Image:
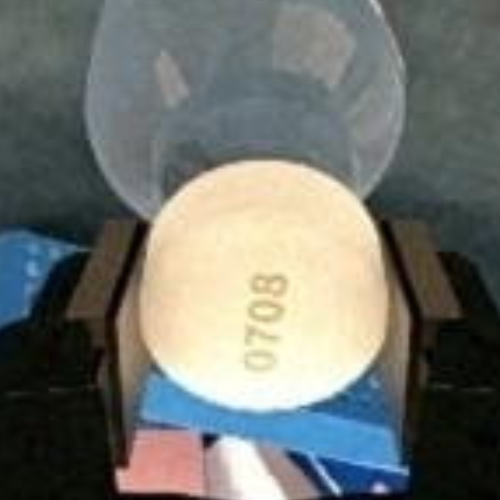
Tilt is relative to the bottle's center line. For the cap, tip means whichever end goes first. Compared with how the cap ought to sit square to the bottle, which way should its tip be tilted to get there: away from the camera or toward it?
Toward it

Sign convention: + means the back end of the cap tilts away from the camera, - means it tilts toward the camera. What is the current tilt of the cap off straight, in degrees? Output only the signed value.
-3

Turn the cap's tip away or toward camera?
toward

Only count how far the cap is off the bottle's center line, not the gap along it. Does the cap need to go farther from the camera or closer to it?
Closer to the camera, by 4.6 mm.

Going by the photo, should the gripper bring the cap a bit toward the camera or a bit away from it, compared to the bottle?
A bit toward the camera, 4.6 mm.

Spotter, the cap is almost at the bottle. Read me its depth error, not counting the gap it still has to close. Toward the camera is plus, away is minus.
-4.6 mm

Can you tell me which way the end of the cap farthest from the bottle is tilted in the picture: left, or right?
Left

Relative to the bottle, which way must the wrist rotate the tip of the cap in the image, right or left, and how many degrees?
Left, 4 degrees
